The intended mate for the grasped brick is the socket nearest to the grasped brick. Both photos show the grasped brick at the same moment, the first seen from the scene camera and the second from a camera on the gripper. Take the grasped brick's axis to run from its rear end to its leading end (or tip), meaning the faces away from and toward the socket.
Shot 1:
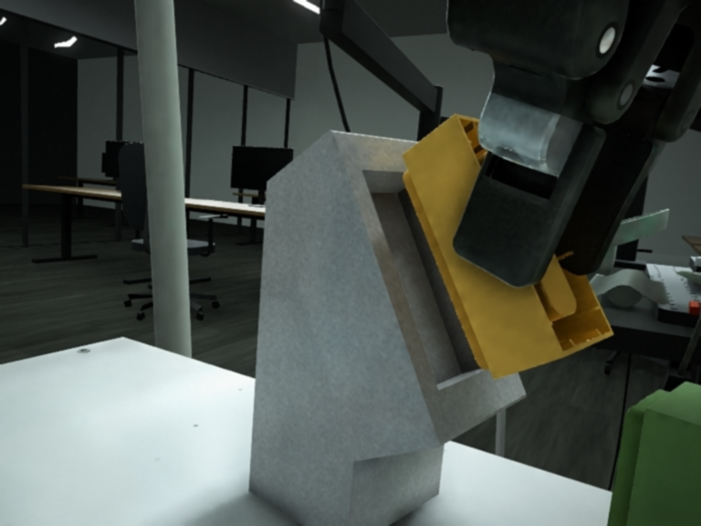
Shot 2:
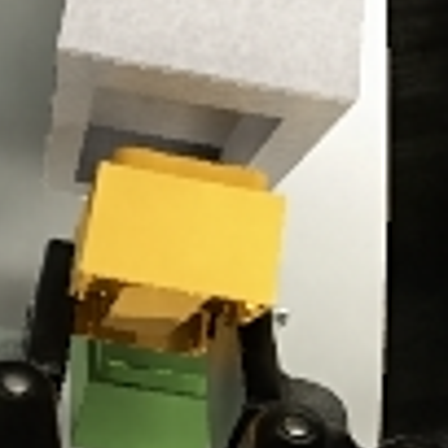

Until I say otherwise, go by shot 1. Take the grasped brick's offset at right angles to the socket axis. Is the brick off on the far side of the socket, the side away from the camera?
Yes
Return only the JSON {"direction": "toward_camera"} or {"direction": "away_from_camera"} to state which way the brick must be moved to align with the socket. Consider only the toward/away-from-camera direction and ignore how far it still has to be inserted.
{"direction": "toward_camera"}
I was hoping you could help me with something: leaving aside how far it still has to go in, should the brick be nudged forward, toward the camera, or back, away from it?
forward
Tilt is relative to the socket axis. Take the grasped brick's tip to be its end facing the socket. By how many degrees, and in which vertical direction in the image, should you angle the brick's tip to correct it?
3° up
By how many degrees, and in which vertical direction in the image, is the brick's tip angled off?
3° down
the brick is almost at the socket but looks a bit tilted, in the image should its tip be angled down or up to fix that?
its tip should be angled up.
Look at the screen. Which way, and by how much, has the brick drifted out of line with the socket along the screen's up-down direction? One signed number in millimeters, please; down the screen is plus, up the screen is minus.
+2.2 mm
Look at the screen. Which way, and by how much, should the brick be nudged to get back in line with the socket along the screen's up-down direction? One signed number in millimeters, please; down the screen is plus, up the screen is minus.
-2.2 mm
